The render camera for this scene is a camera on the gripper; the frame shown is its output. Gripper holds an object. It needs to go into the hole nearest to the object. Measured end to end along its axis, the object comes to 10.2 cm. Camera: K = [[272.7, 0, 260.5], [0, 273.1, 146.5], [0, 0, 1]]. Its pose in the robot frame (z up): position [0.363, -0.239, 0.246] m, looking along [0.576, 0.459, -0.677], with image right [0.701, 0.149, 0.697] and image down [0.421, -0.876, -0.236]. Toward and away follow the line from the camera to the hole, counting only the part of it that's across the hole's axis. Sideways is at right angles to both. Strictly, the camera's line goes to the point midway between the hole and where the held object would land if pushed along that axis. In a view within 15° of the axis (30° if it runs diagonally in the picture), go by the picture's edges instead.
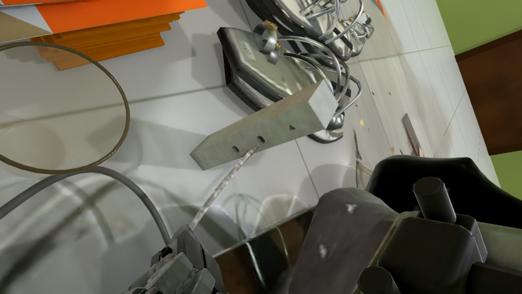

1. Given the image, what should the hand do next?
Shift the object 3 mm to the near side. Then push it straight in.
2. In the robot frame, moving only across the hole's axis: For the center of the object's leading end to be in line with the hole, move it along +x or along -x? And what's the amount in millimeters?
-x, 1 mm
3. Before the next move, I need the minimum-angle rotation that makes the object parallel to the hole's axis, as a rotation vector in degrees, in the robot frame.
[-1, 0, 0]
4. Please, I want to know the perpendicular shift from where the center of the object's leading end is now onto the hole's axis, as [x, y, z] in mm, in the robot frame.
[-1.3, 0.7, 2.3]
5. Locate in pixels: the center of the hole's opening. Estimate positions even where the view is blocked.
(260, 139)
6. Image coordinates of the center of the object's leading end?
(257, 145)
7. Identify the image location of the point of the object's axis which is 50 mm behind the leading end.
(223, 189)
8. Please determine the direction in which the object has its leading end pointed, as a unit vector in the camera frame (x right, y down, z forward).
[0.45, -0.60, 0.66]
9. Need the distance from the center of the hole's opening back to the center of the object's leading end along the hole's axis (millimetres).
5 mm
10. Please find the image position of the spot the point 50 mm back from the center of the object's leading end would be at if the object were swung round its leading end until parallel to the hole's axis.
(223, 188)
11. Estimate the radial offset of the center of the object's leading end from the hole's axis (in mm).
3 mm
